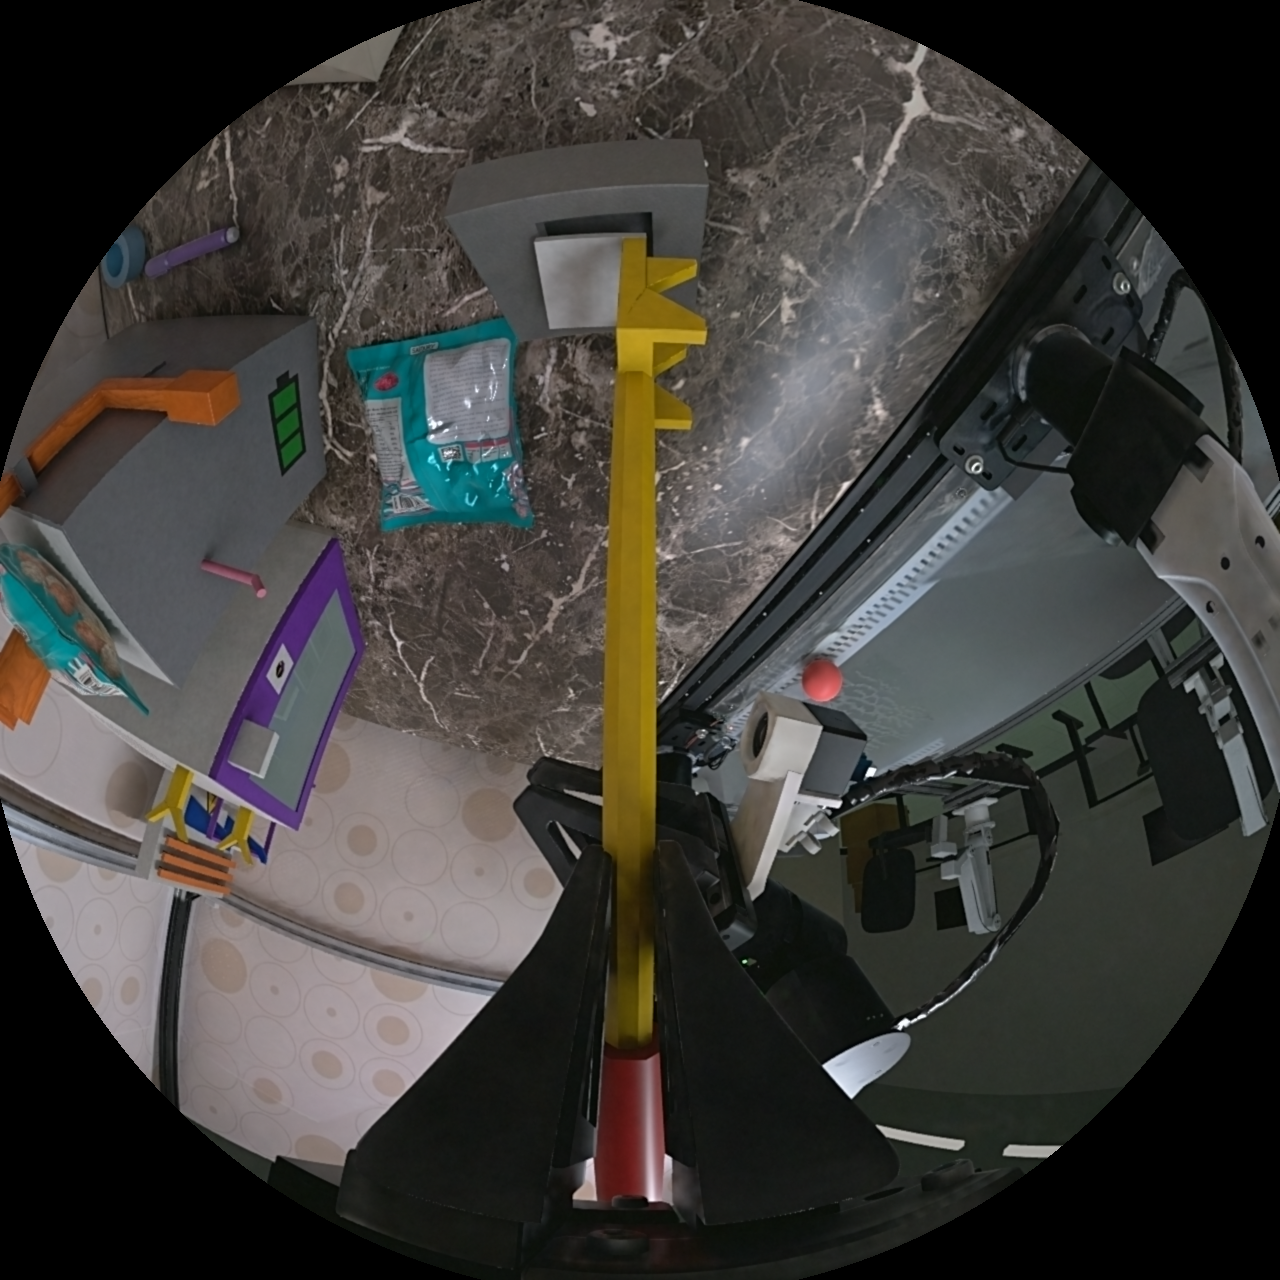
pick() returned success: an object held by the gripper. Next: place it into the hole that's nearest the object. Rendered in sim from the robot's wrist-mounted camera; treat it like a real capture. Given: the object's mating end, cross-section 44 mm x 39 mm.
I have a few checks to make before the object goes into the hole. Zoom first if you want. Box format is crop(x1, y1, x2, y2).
crop(220, 90, 870, 740)
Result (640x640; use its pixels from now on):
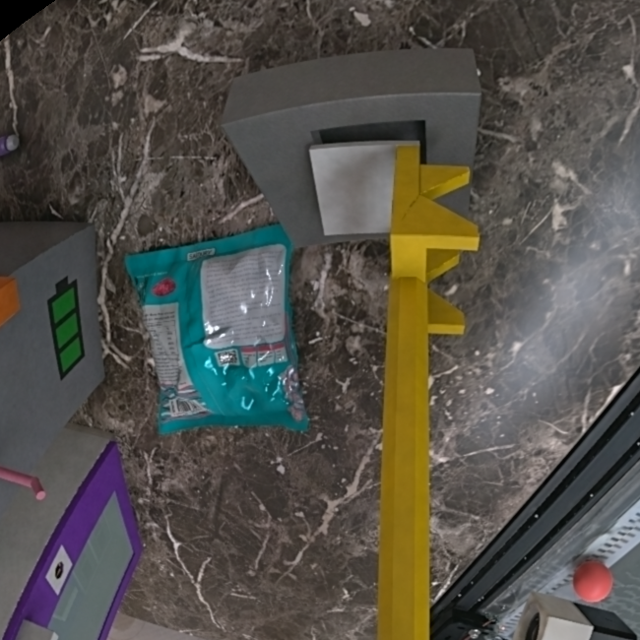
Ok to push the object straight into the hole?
No. Swing the object's rear end 3 degrees right and 19 degrees away from the camera, pivoting on its leading end. Turn it 3 degrees counterclockwise, as seen from its rear end. Move the object 2.4 mm right and 5.1 mm toward the camera. Then guide it straight in.
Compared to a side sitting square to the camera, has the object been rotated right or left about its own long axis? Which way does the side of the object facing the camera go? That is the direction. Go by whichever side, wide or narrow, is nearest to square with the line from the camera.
left
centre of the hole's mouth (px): (374, 161)
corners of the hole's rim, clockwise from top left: (309, 131), (425, 119), (428, 191), (334, 198)
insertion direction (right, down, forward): [-0.03, -0.99, -0.11]
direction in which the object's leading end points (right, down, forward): [0.01, -0.98, 0.22]
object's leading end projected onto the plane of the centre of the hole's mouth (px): (368, 169)
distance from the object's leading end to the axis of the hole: 5.6 mm
